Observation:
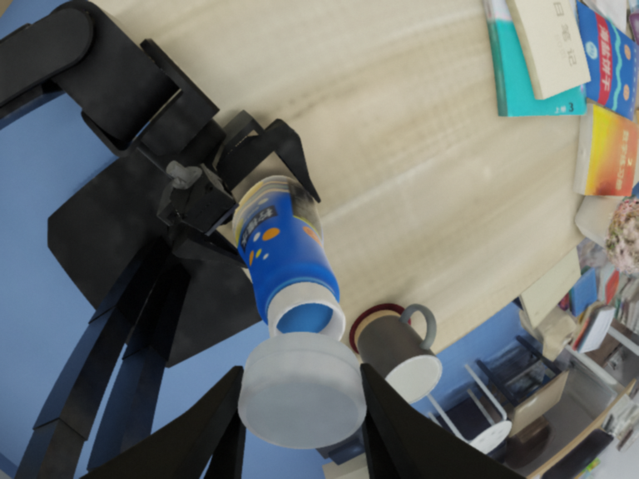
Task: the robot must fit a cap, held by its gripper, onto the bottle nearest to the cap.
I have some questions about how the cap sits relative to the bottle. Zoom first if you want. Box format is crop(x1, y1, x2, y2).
crop(220, 270, 420, 470)
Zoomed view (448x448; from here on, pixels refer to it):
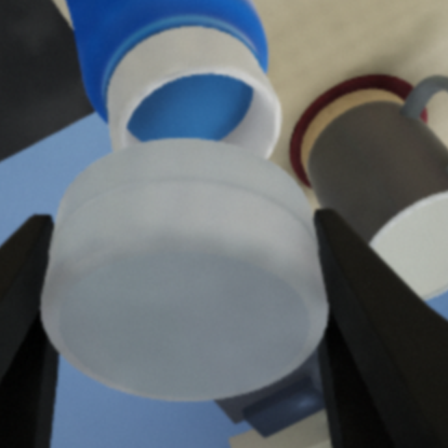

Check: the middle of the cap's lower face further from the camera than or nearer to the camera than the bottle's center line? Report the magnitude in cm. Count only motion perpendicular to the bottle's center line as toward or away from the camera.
Nearer, 0.66 cm

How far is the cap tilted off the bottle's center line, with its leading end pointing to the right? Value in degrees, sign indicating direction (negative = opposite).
10

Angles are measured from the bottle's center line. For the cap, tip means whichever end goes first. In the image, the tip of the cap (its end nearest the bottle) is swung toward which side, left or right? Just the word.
right
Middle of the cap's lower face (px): (185, 235)
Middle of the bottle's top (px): (199, 137)
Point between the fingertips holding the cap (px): (184, 242)
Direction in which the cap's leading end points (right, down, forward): [-0.03, -0.37, 0.93]
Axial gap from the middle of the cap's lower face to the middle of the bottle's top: 3.21 cm
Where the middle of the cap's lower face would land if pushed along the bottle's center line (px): (156, 121)
